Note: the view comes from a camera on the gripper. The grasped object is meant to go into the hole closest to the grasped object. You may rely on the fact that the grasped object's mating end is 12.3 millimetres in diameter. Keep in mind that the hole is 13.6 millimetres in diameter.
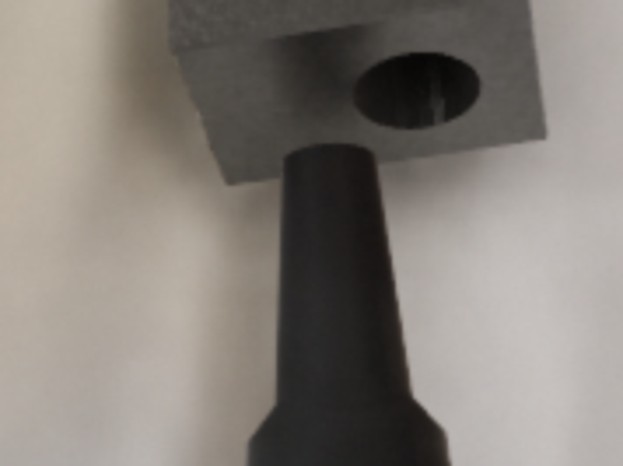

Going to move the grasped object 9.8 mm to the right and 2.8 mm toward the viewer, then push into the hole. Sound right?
Not yet. Tilt the grasped object's rear end 14° toward the viewer, pivoting on its leading end. Then make that move, and push it straight in.
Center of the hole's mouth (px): (416, 91)
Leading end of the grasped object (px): (328, 160)
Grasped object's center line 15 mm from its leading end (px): (337, 297)
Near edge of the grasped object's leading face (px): (326, 143)
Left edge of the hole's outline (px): (352, 97)
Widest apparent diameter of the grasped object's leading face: 97 px
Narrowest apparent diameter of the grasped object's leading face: 34 px
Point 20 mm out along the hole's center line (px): (433, 253)
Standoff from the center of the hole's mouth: 5.9 mm
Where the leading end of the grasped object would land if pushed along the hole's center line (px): (325, 115)
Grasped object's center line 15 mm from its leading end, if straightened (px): (337, 283)
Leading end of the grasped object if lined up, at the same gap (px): (421, 137)
